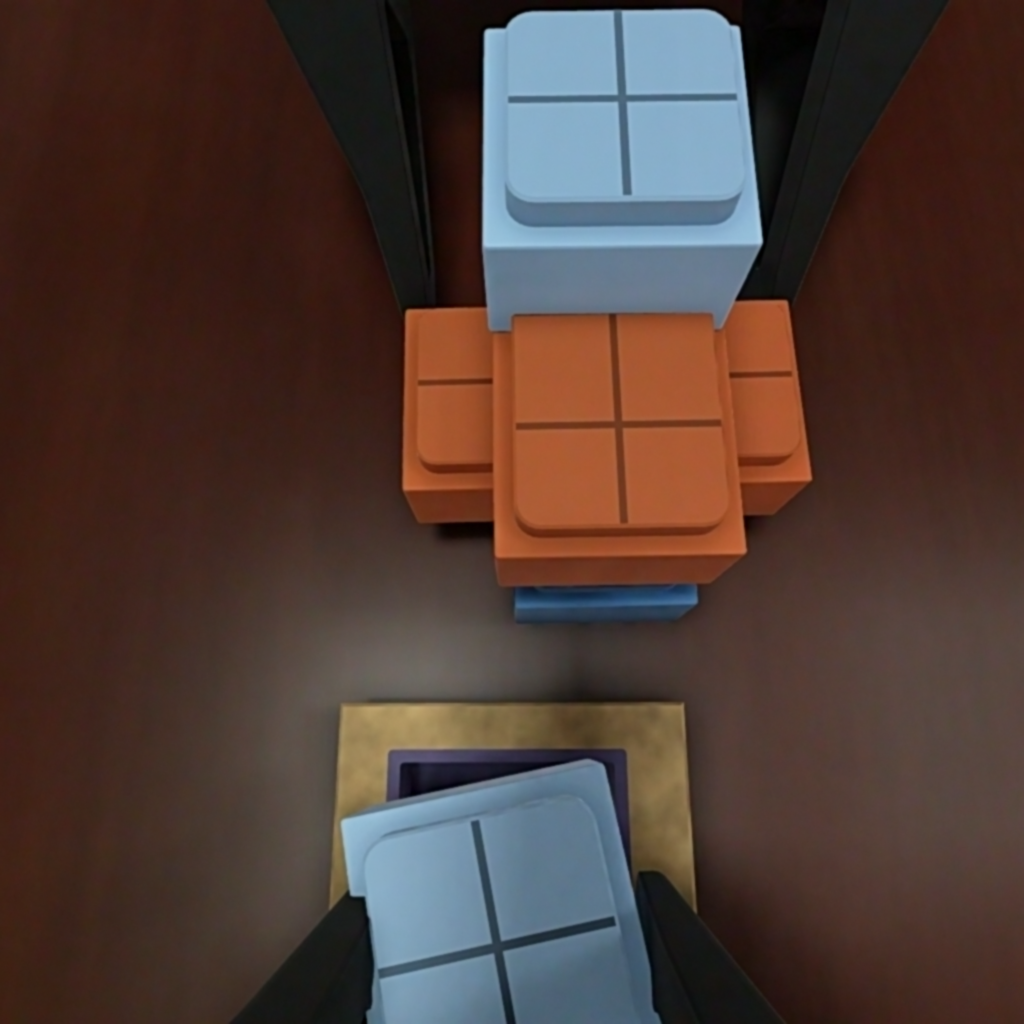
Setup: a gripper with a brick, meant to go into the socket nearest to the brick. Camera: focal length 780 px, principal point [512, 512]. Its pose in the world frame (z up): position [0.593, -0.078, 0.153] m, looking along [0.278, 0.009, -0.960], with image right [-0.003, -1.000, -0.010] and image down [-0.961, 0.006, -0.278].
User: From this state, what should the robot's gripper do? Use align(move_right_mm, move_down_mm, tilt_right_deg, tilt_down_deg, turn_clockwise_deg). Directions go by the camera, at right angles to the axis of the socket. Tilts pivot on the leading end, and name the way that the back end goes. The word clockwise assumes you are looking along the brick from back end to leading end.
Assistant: align(0.2, -0.1, 0, 0, 11)

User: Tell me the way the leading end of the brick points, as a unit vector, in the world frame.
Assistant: [0.00, -0.01, -1.00]

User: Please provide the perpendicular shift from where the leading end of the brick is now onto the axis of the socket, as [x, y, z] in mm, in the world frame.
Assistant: [0.1, -0.2, 0.0]

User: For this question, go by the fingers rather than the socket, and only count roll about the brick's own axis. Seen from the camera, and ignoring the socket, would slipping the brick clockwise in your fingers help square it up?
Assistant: Yes

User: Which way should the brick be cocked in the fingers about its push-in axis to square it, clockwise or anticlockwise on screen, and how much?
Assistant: clockwise, 11.7°

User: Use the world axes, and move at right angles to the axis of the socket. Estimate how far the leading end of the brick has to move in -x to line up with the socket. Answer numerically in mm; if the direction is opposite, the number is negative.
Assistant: -0.1
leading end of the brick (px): [503, 901]
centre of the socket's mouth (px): [507, 878]
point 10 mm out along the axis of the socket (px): [506, 890]

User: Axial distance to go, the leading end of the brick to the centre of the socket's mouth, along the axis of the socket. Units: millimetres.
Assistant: Hard to tell from nearly end-on: probably 12 to 27 mm. A look from the side would help.
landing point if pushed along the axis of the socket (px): [505, 879]
